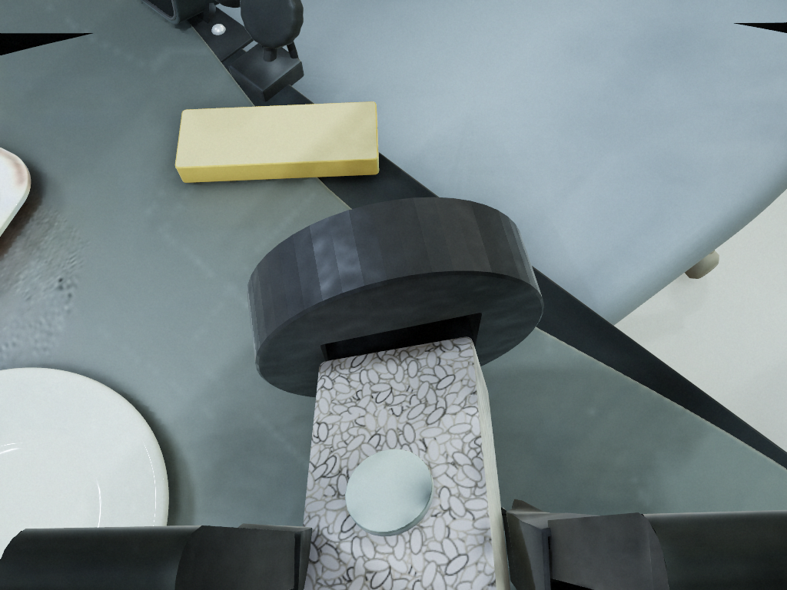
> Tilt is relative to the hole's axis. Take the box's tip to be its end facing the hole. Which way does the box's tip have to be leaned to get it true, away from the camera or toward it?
Toward

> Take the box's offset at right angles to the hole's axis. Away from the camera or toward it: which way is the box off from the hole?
away

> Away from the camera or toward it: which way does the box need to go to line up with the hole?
toward

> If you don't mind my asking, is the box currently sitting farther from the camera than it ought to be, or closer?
farther

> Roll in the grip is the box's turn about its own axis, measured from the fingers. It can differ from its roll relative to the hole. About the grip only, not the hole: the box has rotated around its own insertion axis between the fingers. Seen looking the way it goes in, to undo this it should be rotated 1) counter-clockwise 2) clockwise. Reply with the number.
2

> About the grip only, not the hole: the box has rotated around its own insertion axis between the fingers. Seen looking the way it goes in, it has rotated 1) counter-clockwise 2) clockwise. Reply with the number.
1

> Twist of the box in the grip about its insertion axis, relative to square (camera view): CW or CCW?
CCW

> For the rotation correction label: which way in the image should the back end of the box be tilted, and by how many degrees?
Right, 9.6°

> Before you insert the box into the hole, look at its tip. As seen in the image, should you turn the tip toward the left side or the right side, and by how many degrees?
The left side, 9.6 degrees

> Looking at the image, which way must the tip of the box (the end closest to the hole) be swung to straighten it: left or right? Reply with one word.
left

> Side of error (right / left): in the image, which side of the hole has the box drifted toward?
Left

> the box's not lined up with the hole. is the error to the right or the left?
to the left

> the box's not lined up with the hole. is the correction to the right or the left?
to the right

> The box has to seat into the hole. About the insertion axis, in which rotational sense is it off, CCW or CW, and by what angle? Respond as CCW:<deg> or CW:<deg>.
CCW:11.9

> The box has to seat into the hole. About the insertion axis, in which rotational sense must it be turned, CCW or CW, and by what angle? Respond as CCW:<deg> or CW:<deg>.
CW:11.9
